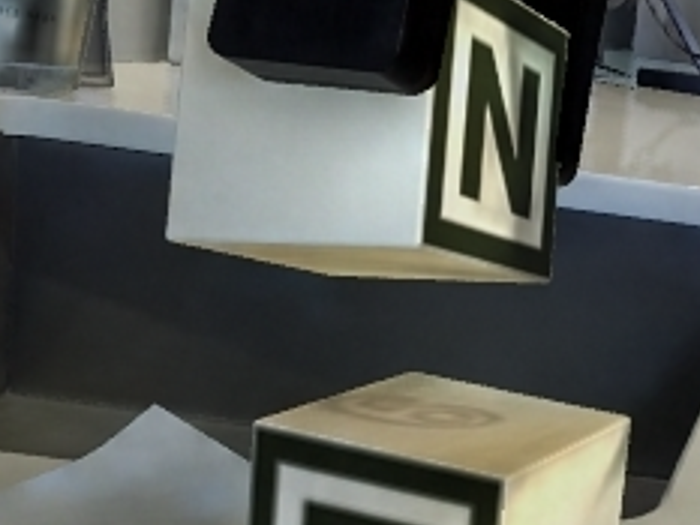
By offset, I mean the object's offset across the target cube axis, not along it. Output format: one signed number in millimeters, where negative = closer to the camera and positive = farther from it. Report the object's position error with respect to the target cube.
10.6

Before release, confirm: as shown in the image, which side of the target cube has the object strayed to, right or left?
Left

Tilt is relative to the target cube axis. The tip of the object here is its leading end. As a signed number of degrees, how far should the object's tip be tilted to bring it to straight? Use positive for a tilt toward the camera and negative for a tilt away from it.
-16°

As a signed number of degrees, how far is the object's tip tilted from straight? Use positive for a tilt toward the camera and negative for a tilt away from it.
+16°

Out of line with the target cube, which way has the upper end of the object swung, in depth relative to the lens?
Away from the lens
